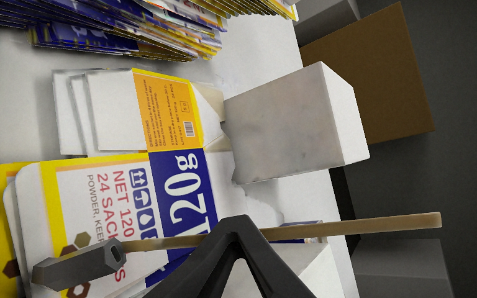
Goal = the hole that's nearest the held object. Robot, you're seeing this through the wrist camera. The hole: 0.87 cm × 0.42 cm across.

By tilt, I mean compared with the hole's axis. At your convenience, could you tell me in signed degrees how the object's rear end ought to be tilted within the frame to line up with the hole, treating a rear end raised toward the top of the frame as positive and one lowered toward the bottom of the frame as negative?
+12°
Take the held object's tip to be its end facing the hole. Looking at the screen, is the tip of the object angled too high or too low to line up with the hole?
Too high
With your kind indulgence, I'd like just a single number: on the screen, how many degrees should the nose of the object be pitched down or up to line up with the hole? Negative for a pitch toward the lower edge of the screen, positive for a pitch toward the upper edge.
-12°
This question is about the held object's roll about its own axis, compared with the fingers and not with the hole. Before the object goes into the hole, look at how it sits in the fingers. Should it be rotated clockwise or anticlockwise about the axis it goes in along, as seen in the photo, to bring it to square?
It should be rotated anticlockwise.
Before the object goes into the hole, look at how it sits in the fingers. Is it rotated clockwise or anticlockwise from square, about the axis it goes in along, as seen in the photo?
It's rotated clockwise from square.
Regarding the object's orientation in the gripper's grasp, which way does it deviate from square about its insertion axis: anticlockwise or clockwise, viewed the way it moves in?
Clockwise
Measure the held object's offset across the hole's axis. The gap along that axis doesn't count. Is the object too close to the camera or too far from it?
Too far
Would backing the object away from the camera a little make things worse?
Yes
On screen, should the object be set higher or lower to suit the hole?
lower
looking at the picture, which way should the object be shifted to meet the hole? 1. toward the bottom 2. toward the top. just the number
1
